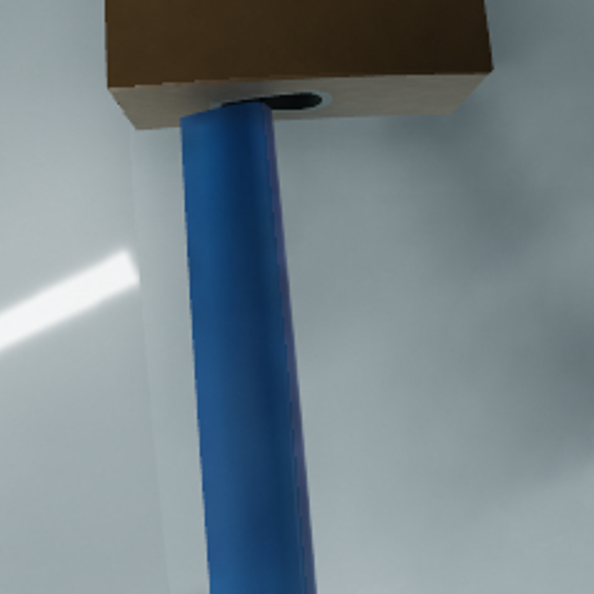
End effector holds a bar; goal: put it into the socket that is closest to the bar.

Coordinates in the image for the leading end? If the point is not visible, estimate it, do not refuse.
(226, 117)

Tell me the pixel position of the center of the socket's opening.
(271, 103)

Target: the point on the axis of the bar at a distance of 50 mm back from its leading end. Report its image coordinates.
(254, 475)

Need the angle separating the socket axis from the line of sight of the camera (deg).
75°

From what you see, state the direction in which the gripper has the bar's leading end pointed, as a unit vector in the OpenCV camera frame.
[-0.08, -0.96, 0.27]

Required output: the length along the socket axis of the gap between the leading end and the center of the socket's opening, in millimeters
3.1 mm

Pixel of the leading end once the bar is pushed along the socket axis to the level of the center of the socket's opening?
(225, 96)

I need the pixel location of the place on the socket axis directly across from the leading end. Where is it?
(273, 123)

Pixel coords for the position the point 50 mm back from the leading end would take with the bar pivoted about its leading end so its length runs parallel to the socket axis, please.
(247, 470)

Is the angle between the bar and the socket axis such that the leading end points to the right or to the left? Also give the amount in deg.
Left, 1°

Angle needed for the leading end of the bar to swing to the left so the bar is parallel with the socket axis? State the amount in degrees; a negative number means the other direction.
-1

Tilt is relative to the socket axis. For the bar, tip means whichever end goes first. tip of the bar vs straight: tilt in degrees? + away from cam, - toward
+15°

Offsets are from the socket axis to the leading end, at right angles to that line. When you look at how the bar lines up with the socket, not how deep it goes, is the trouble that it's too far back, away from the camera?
No

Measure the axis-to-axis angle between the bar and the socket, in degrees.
15°
